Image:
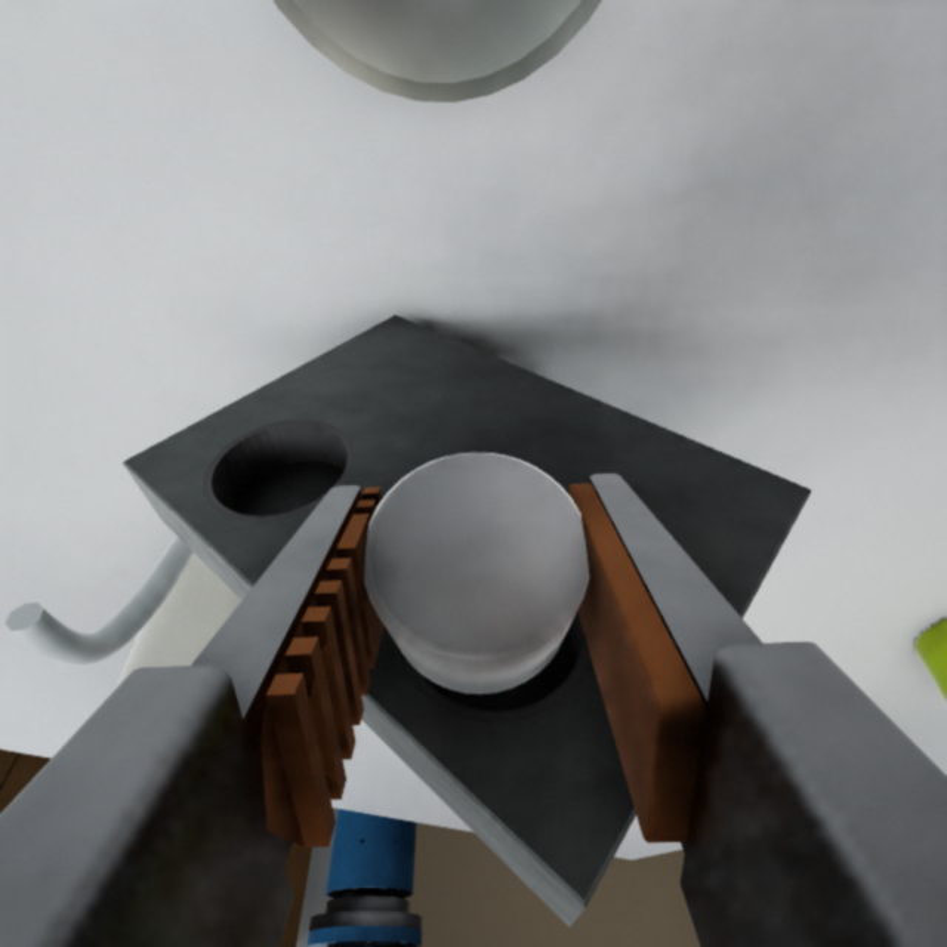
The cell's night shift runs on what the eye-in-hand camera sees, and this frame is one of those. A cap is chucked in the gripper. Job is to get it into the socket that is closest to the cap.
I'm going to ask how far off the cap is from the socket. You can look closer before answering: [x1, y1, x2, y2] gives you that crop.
[350, 380, 780, 810]
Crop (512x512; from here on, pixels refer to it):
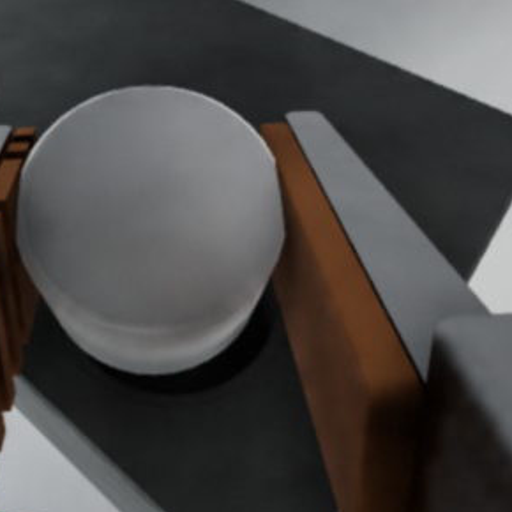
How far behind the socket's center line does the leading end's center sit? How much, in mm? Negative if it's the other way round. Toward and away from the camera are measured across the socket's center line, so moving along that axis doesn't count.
-0.6
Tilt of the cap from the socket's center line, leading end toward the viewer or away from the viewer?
away
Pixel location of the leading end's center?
[153, 257]
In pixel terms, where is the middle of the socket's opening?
[171, 287]
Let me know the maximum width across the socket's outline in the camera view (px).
211 px
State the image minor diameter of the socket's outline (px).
190 px
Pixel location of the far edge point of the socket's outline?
[167, 203]
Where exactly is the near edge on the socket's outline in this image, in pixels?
[175, 394]
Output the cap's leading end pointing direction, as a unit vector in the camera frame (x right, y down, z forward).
[0.03, 0.52, 0.86]
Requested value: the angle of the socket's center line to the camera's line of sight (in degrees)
30 degrees
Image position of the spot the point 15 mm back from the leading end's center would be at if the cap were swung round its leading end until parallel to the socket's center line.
[149, 177]
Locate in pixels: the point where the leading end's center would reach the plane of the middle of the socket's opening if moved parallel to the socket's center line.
[154, 292]
